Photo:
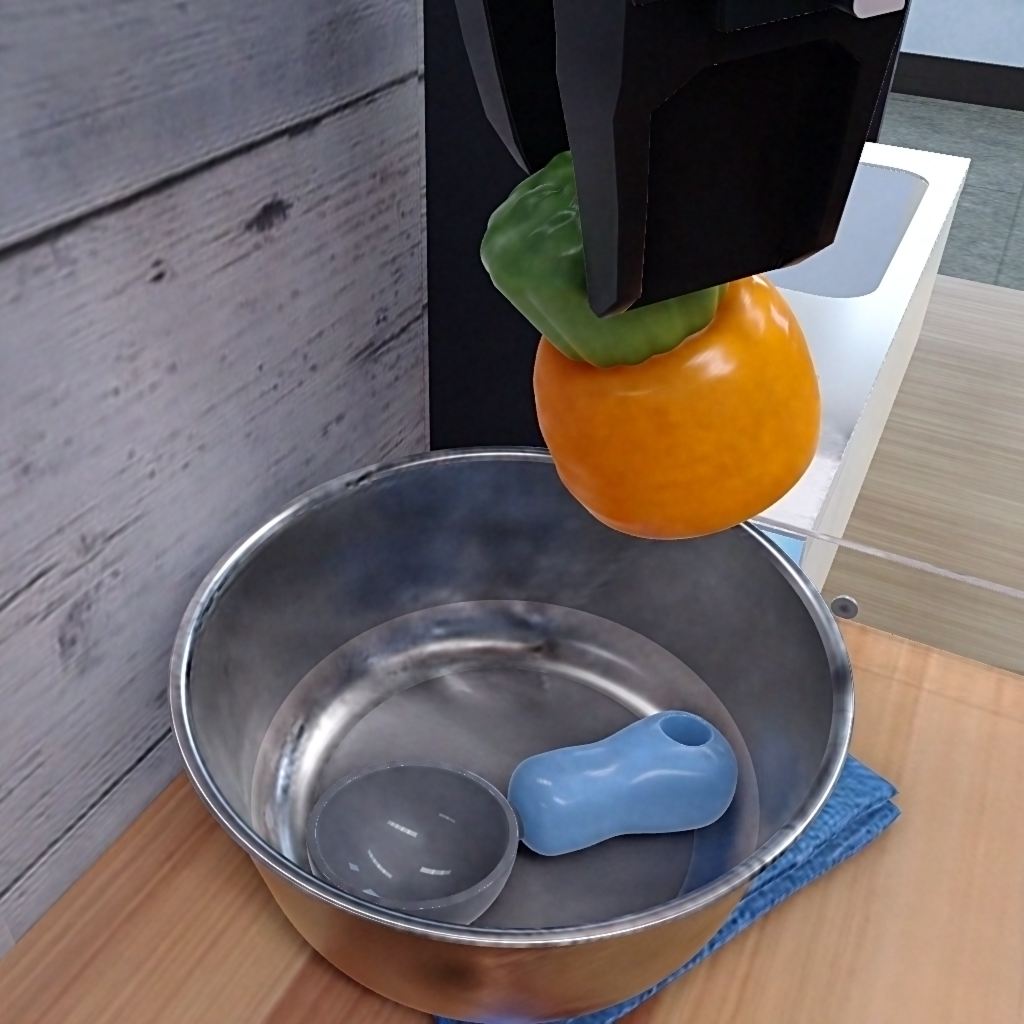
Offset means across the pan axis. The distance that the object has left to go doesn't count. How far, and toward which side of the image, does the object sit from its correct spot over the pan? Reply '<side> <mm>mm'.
right 25.5mm
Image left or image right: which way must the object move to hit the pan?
Image left
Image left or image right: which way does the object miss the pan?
Image right
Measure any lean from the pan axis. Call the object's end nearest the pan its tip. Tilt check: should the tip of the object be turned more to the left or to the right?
left
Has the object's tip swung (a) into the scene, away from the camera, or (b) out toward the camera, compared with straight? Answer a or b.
a
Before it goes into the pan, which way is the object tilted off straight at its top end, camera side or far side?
Camera side
